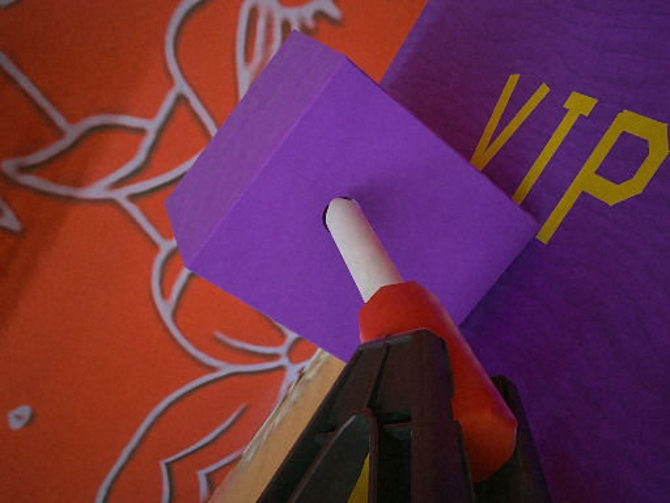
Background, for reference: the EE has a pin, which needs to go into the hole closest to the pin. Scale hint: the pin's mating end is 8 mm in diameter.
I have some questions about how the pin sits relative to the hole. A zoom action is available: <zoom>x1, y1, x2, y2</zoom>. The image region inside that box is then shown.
<zoom>260, 120, 410, 270</zoom>
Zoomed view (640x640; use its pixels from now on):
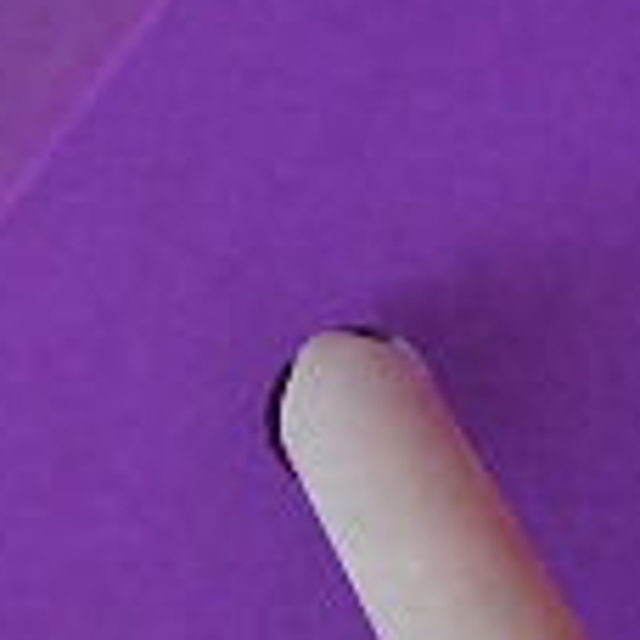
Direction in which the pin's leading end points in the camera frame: [-0.23, -0.49, 0.84]
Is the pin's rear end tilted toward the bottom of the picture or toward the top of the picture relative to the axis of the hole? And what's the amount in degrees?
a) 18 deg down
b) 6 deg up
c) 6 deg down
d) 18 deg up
c
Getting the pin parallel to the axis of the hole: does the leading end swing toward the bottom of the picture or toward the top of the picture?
Down
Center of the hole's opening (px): [349, 410]
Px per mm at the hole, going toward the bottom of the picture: 17.3
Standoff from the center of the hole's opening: 5.1 mm
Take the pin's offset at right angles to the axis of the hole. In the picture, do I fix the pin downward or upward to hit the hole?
Fix it downward in the picture.
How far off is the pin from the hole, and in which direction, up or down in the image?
4.9 mm up
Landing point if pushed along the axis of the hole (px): [300, 329]
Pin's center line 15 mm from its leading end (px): [403, 497]
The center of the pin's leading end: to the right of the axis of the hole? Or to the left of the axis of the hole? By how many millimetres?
Left, 2.8 mm
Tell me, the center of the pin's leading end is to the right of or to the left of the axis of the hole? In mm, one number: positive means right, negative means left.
-2.8
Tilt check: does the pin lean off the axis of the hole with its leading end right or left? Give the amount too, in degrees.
Right, 4 deg
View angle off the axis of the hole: 28 deg
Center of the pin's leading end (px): [329, 361]
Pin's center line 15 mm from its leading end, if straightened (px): [425, 466]
